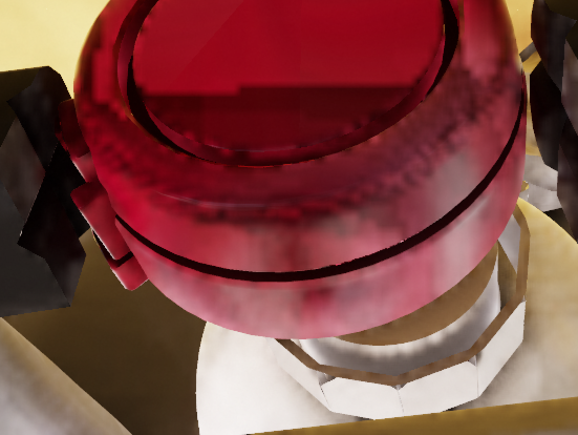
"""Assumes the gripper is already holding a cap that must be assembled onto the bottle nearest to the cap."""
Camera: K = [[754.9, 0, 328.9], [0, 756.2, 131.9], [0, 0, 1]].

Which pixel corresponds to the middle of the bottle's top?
(382,238)

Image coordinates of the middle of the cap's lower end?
(306,154)

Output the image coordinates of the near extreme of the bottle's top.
(411,342)

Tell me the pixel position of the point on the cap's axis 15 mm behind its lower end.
(279,55)

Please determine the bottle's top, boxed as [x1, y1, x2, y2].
[272, 149, 498, 345]

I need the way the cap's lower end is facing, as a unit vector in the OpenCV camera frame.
[0.15, 0.64, 0.76]

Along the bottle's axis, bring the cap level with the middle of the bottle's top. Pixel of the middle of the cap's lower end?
(343,274)

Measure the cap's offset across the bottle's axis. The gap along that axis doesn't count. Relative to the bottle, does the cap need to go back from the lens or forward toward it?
Back from the lens, 4 mm.

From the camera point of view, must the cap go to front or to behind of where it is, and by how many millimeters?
To behind, 4 mm

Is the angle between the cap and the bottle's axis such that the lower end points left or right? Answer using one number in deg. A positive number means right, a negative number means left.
-1.0
